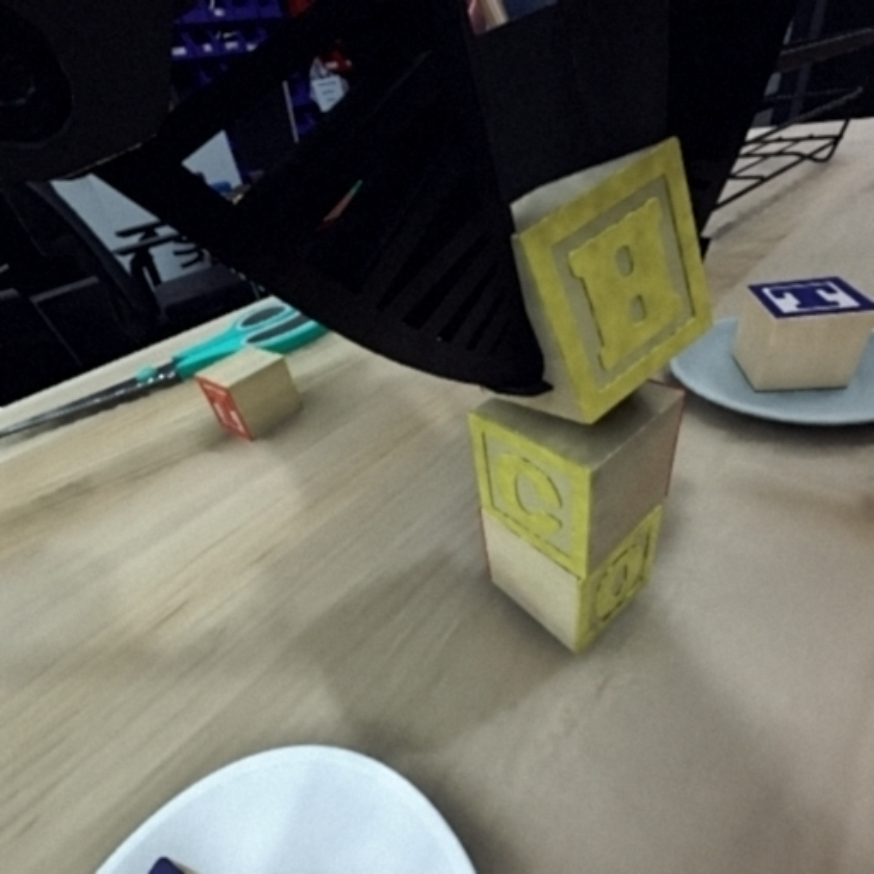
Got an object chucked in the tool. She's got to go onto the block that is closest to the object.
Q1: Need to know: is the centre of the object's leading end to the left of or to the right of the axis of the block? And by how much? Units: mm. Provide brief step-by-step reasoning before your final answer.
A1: Leading end at x=585, y=364, block at x=573, y=400
Gap along the axis ≈ 8.1 mm
Pushed straight on, it lands at x=584, y=401
Its miss has a component of 10.9 px right
Scale that way ≈ 5.36 px/mm
Offset = 10.9 / 5.36 = 2.0 mm
=> 2.0 mm right
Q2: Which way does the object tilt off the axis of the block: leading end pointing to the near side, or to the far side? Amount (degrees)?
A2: 3° to the near side
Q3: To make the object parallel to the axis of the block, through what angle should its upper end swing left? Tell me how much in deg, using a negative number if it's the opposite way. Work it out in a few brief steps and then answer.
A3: Leading end at x=585, y=364
20 mm back along its center line: x=549, y=260
If it were straight, that would be at x=588, y=252
The difference has a component of 39.7 px left
At about 6.47 px/mm, that's 39.7 / 6.47 = 6.1 mm
Its upper end leans asin(6.1 / 20) = 18° that way, so its leading end points right
=> -18
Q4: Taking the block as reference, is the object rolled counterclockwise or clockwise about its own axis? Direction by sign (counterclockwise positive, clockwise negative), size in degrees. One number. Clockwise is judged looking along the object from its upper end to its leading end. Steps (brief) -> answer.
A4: Across its leading end, its midline runs from x=527, y=407 to x=638, y=323
Matched to the block, that would run from x=535, y=409 to x=629, y=323
So it's rolled about 8° clockwise
=> -8
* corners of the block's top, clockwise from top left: x=469, y=410, x=562, y=352, x=685, y=389, x=589, y=470
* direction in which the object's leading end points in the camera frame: [0.44, 0.79, 0.44]
